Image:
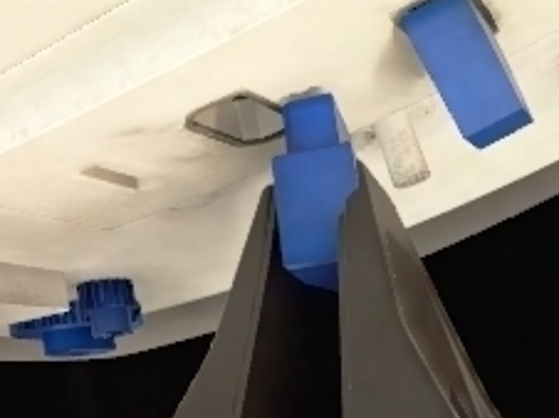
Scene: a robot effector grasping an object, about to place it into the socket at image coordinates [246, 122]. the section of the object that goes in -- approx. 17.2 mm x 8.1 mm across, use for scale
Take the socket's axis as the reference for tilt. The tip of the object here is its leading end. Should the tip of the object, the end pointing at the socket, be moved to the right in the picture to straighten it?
No
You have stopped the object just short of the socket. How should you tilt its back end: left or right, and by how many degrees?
Right, 7.4°
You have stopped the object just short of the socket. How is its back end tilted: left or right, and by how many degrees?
Left, 7.4°
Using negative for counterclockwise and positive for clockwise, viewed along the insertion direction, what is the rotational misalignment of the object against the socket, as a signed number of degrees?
+16.1°
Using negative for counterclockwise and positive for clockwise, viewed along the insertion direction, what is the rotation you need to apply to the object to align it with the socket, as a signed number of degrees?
-16.1°
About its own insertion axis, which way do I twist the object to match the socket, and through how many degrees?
Counterclockwise, through 16.1 degrees.
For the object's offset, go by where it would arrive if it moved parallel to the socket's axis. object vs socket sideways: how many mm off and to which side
11.2 mm, right
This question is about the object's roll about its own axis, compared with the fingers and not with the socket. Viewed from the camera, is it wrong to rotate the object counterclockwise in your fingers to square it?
No
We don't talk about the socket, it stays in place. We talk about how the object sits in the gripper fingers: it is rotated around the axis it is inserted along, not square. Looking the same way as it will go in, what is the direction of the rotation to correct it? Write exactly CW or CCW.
CCW
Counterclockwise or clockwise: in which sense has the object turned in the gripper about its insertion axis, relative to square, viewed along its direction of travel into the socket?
Clockwise
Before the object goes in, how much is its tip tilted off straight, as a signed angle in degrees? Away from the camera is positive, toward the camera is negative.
+4.8°
